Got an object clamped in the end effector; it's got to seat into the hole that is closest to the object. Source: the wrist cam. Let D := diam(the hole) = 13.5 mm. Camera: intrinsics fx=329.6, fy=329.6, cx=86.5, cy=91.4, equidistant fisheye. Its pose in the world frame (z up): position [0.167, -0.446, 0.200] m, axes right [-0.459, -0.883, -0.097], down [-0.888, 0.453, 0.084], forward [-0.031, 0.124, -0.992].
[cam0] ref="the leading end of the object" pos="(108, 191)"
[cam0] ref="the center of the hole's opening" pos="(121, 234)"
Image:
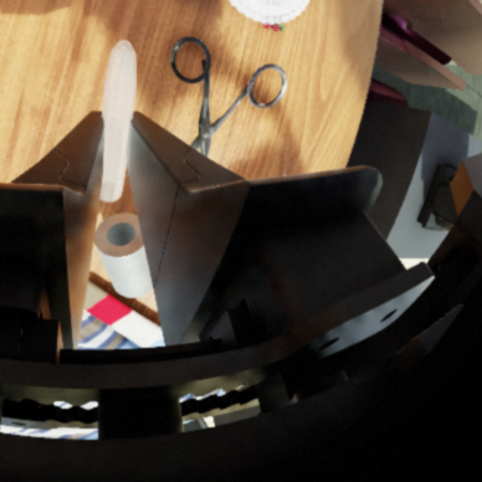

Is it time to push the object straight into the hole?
No. Swing the object's tail end 13° left and 12° away from the camera, pivoting on its leading end. Then slide it straight in.
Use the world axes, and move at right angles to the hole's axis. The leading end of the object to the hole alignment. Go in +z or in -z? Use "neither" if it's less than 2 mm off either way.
neither
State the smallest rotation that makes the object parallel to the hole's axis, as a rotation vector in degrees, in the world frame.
[-3, 11, 13]
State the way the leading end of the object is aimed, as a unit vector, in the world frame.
[-0.70, 0.44, -0.56]
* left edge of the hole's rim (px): (107, 238)
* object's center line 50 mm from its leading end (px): (119, 96)
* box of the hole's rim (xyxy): [106, 222, 135, 246]
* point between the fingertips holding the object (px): (111, 125)
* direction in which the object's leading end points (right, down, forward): [-0.01, 0.77, 0.64]
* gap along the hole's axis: 30.9 mm
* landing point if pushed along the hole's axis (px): (121, 233)
